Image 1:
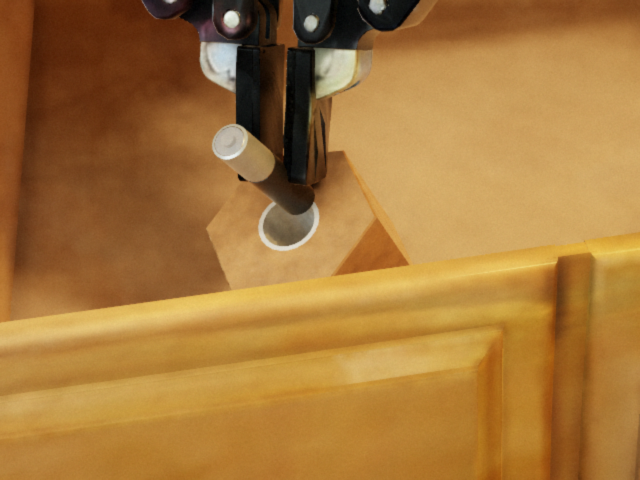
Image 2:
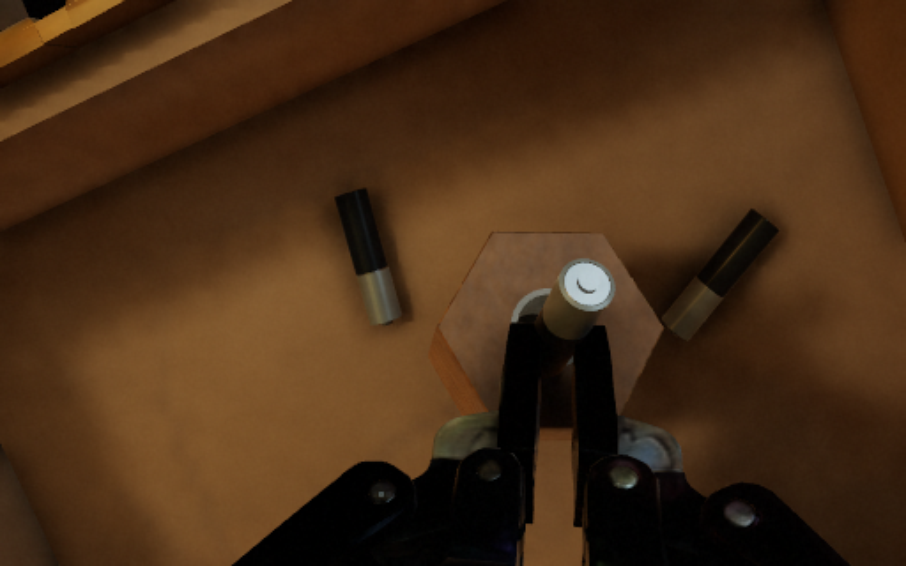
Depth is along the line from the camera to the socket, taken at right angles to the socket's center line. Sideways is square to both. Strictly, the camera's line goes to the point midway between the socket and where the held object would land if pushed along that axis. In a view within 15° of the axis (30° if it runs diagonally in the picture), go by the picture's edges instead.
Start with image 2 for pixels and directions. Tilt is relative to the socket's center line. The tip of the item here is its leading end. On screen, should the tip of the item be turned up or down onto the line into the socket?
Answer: up

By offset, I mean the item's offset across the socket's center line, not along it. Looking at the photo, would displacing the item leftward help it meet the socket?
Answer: No

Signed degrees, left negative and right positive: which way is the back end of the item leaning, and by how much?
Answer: +2°

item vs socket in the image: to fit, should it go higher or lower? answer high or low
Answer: high
